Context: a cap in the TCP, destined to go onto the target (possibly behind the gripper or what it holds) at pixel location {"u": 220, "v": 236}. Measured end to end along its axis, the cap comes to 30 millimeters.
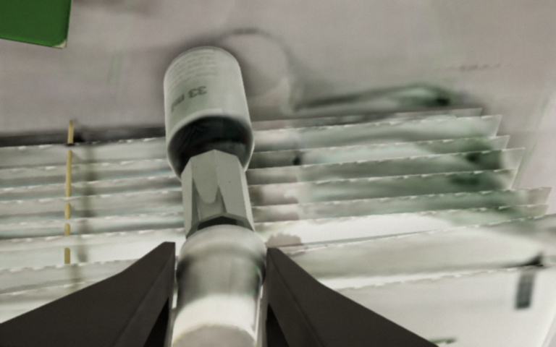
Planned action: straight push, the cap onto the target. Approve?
Not yet. Tilt the cap's rear end 9° right and 6° to the far side, pivoting on its leading end. Move the cap 2.6 mm to the near side. Then push it straight on.
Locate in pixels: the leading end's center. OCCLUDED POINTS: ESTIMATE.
(222, 254)
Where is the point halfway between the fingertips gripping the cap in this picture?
(220, 267)
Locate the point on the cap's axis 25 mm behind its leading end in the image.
(215, 333)
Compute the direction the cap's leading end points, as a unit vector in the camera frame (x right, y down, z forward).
[0.00, -0.60, 0.80]
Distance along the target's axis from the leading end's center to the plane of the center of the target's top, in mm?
3.6 mm
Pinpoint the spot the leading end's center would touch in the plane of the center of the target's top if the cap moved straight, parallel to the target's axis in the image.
(221, 243)
